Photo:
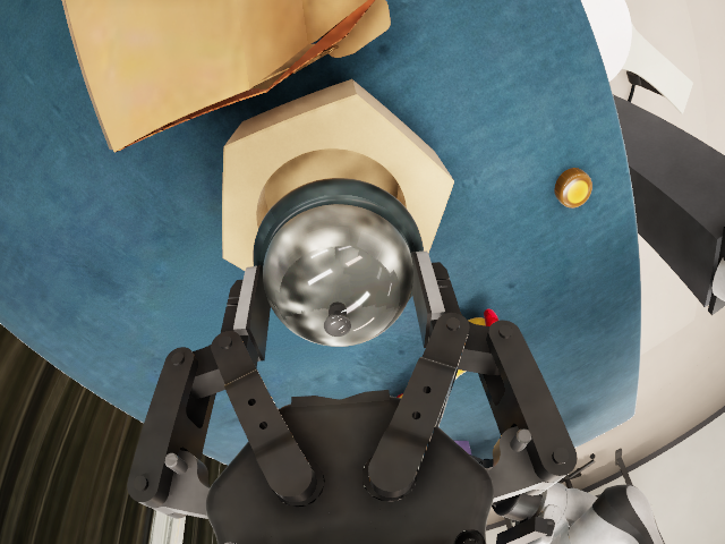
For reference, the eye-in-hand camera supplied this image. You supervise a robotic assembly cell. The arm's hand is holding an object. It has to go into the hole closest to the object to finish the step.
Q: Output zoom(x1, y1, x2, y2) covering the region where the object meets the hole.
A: zoom(150, 50, 520, 420)
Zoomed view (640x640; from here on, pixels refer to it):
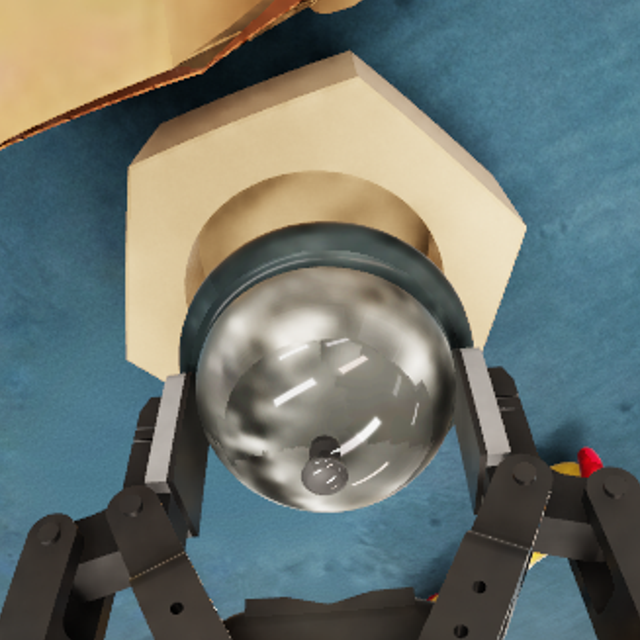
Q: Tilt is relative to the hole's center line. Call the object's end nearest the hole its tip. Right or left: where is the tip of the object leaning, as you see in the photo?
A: right
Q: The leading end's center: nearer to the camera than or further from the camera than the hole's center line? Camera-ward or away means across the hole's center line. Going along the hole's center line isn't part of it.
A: further
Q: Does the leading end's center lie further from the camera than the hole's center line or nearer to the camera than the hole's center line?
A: further
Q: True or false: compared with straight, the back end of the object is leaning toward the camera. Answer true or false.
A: true
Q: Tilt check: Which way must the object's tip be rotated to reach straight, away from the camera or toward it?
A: The tip must be rotated 10° toward the camera.
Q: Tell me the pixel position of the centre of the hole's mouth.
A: (314, 294)
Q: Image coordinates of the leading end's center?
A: (326, 364)
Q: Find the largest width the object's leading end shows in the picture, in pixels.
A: 291 px
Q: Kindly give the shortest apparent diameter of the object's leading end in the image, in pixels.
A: 261 px
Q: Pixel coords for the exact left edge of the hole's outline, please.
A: (185, 299)
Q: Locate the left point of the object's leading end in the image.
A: (181, 367)
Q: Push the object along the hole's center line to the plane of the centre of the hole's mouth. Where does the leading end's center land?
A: (323, 300)
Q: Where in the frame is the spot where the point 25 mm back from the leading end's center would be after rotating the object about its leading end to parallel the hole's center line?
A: (329, 425)
